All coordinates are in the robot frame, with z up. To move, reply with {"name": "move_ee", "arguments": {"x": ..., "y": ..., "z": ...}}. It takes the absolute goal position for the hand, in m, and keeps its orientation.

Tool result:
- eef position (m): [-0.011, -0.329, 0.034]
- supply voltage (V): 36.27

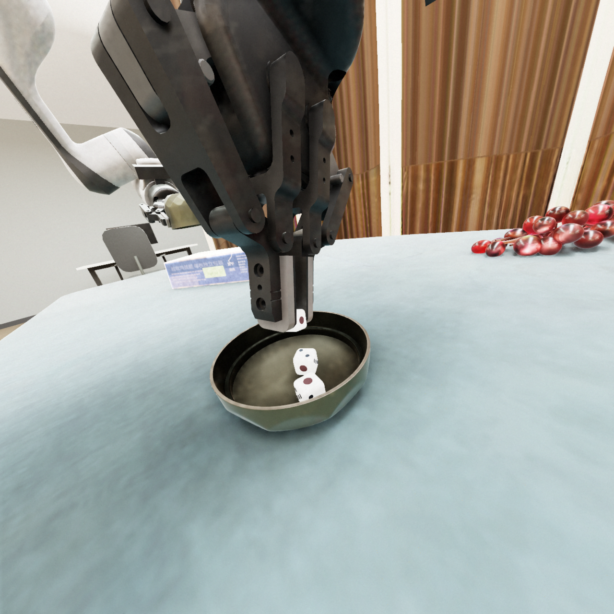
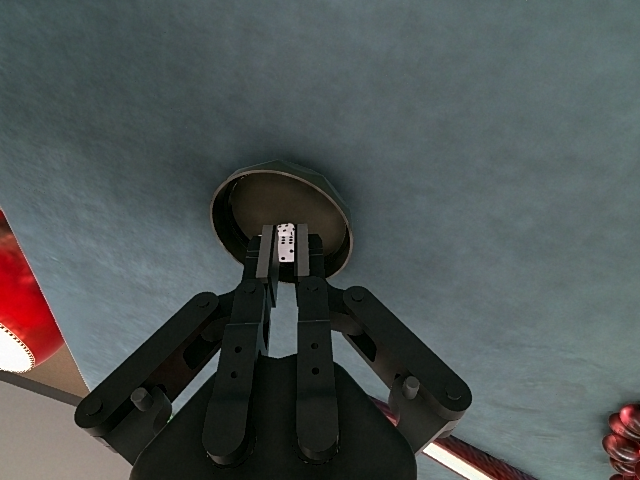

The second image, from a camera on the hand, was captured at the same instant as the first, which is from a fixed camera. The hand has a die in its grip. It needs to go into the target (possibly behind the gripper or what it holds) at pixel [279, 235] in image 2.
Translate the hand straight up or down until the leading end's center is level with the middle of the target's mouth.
{"name": "move_ee", "arguments": {"x": -0.011, "y": -0.329, "z": 0.029}}
